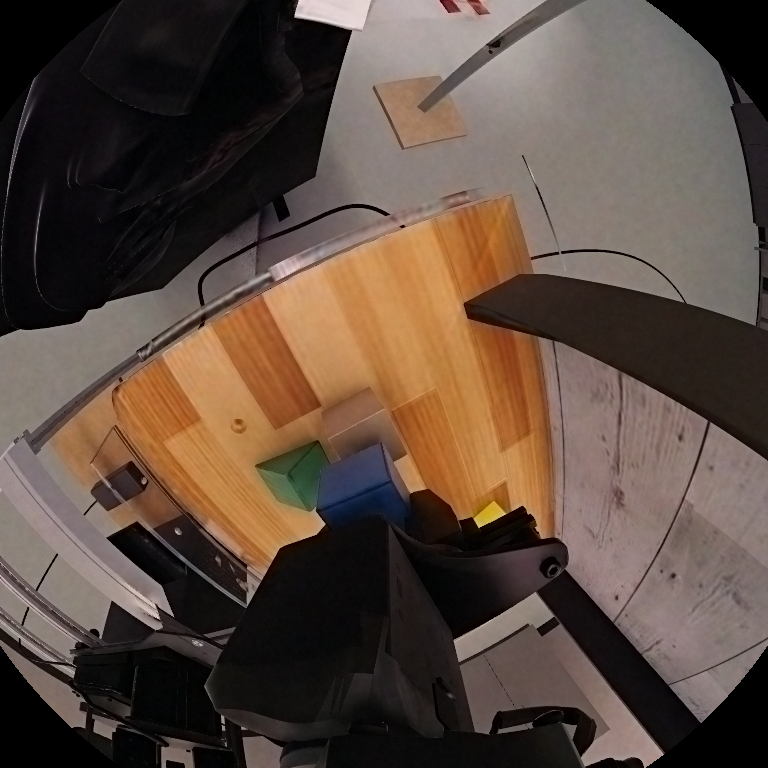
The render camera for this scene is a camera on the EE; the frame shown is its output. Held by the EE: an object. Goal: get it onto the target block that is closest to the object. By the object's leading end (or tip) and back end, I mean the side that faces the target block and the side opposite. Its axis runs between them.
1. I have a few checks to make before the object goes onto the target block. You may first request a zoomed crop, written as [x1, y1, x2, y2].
[220, 400, 460, 640]
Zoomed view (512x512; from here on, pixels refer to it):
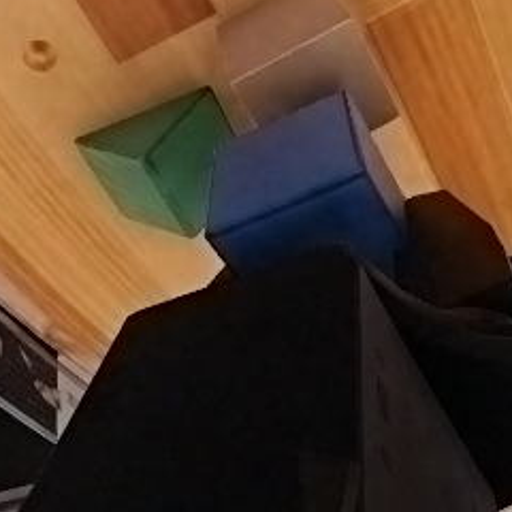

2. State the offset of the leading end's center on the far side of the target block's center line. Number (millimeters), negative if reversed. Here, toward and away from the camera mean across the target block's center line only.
18.9

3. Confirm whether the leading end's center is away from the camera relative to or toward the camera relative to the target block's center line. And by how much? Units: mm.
Away, 18.9 mm

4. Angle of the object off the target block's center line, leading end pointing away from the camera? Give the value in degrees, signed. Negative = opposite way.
7

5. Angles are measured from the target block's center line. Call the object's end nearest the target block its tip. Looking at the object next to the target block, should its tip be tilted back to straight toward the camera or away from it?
Its tip should be tilted back toward the camera.

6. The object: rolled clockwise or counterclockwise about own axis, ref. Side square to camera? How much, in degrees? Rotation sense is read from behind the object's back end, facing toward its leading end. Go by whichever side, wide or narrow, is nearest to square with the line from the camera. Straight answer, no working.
Counterclockwise, 18 degrees

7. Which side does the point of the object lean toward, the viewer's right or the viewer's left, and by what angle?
The viewer's right, 8°
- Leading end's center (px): (344, 224)
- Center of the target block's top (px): (320, 102)
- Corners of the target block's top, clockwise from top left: (226, 84), (353, 16), (404, 117), (290, 179)
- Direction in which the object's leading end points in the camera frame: [-0.11, -0.29, 0.95]
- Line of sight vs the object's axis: 39 degrees
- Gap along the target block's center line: 18.3 mm
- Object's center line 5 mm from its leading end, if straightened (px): (350, 240)
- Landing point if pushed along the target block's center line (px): (322, 174)
